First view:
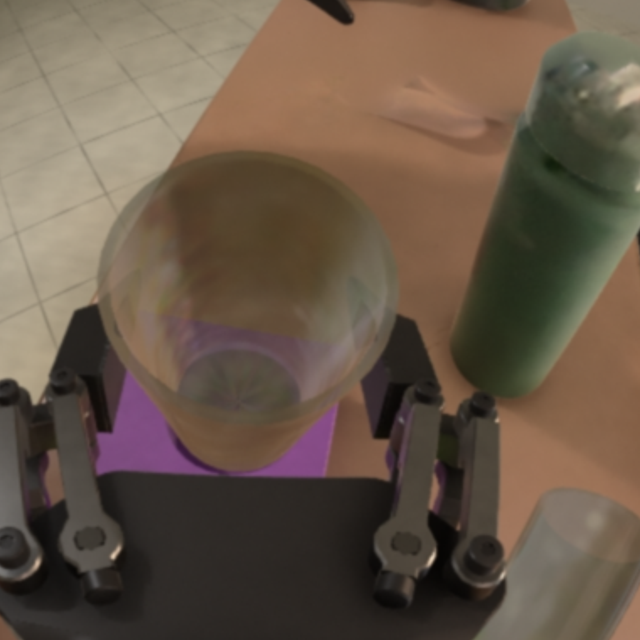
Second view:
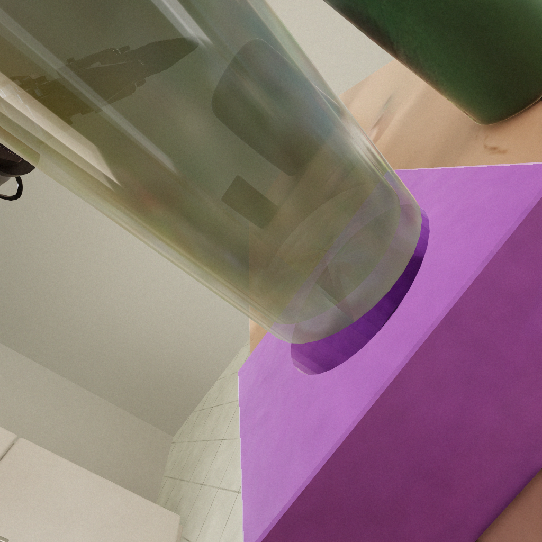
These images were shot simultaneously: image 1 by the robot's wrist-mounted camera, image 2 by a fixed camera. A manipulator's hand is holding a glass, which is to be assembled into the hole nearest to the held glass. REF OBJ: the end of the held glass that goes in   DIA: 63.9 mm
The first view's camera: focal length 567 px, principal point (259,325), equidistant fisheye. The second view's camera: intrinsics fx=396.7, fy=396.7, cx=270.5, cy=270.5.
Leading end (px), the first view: (238,404)
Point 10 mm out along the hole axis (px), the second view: (327,269)
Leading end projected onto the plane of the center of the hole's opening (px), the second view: (359,278)
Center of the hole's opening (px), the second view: (350,285)
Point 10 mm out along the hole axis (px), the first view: (232,399)
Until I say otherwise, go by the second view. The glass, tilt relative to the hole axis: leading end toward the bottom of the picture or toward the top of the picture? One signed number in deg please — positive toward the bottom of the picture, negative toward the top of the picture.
7
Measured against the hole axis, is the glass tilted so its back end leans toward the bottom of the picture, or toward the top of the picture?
Up
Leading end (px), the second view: (333,260)
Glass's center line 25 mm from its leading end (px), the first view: (239,390)
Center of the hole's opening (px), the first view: (233,408)
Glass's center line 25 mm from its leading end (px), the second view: (281,210)
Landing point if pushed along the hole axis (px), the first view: (239,414)
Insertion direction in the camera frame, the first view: [0.03, 0.56, 0.83]
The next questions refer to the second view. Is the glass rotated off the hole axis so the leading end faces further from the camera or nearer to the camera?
Further
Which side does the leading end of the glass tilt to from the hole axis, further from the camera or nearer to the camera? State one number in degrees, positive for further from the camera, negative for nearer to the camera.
12
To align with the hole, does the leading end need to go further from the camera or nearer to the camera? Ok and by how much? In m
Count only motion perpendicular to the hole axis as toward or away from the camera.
0.0024 m further
